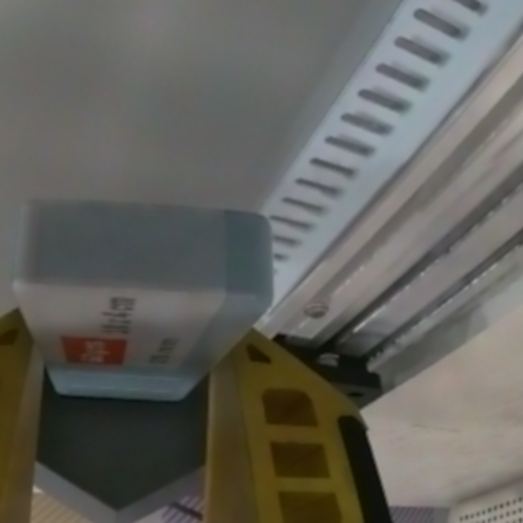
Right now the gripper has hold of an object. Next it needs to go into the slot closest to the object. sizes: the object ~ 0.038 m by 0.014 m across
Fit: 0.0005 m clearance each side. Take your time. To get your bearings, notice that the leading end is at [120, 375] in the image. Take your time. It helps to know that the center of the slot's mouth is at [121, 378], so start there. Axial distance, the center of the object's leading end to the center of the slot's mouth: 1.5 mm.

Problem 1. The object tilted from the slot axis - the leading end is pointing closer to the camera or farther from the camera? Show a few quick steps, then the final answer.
If it were straight, the object would be seen about 24° from end-on
It's seen about 11° from end-on
Its tail end leans 24 - 11 = 13° closer to the camera, so its leading end points farther from the camera
Answer: Farther
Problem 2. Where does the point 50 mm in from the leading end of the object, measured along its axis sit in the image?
[128, 334]
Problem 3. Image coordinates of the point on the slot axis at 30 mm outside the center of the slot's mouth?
[126, 330]
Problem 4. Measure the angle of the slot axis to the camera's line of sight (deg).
24 degrees
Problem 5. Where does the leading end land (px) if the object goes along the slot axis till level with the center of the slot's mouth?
[120, 377]
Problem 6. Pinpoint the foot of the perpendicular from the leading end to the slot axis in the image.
[121, 376]
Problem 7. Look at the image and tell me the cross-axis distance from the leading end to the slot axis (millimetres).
0.4 mm
